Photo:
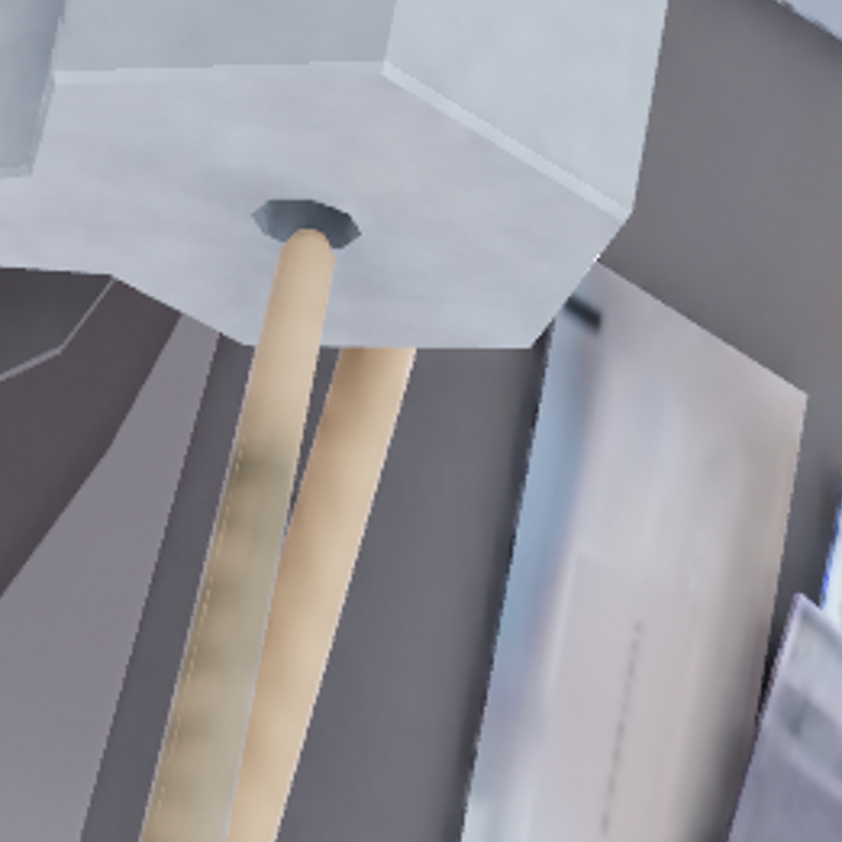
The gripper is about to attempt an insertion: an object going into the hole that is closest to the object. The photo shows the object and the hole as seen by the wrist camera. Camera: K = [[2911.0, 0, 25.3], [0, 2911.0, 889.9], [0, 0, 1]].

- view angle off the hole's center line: 64°

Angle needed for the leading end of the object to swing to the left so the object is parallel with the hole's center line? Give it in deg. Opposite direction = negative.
1
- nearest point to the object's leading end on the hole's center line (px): (300, 256)

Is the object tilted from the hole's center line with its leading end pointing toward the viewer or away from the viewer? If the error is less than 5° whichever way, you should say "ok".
away

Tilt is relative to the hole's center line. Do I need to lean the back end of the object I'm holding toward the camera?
No.
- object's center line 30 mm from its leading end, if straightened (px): (213, 743)
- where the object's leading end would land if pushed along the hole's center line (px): (316, 206)
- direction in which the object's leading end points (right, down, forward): [0.21, -0.91, 0.35]

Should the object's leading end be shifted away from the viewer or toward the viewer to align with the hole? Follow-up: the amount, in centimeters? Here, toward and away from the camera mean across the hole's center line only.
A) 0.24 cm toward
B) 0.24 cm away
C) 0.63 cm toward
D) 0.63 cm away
B
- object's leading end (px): (310, 239)
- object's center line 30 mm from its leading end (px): (209, 714)
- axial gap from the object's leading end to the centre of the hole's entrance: 0.20 cm
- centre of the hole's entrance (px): (306, 224)
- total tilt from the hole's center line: 8°
